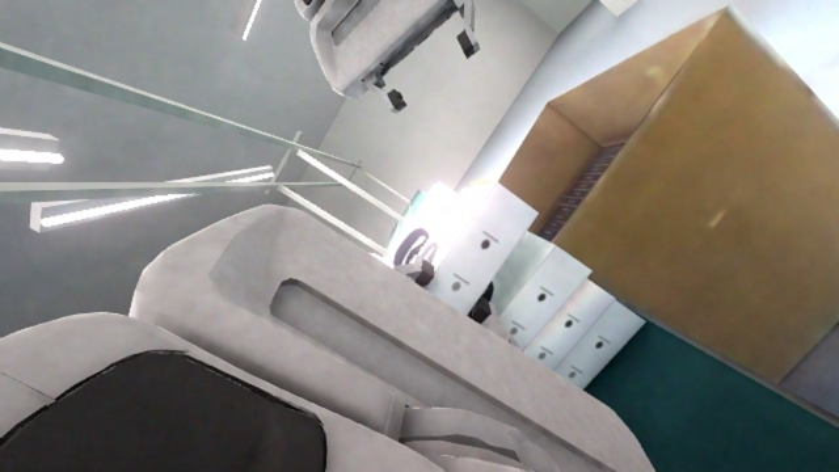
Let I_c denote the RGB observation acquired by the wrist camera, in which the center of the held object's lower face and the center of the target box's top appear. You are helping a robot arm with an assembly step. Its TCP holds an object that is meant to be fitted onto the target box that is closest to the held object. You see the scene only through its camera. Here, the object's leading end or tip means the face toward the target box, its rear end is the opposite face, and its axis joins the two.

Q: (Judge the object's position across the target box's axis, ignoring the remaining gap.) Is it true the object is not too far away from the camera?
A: Yes
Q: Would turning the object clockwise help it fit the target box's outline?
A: Yes.
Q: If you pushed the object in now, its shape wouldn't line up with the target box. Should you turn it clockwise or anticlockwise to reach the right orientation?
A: Turn it clockwise.
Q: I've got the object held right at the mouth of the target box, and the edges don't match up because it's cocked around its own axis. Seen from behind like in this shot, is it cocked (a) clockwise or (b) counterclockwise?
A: b
